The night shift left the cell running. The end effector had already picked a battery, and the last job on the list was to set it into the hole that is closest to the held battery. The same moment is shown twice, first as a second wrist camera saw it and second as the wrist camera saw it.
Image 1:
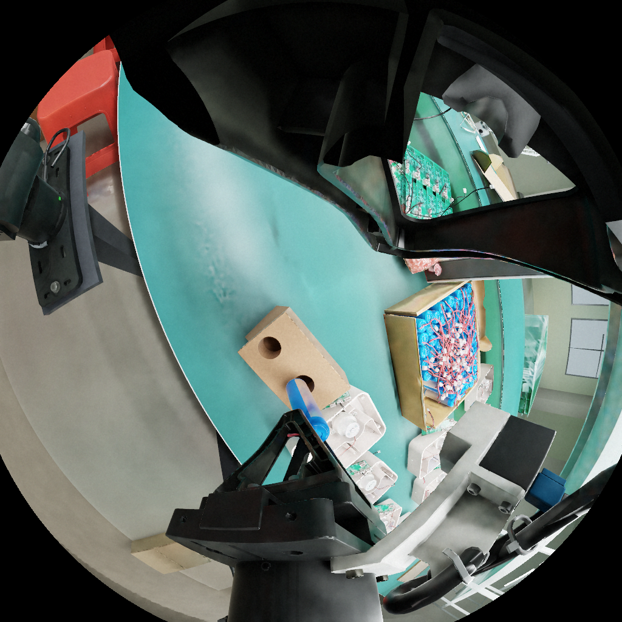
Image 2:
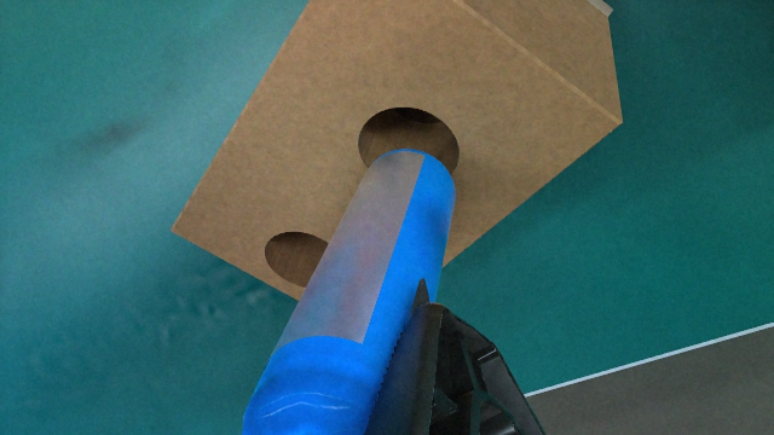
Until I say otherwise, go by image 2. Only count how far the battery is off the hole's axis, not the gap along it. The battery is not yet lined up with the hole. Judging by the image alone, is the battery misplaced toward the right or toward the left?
Toward the right
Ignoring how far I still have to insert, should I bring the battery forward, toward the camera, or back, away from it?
I should bring it forward.
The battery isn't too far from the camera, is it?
Yes, it is.
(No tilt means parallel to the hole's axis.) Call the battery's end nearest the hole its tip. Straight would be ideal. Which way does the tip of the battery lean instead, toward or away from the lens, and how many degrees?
Away from the lens, 15°
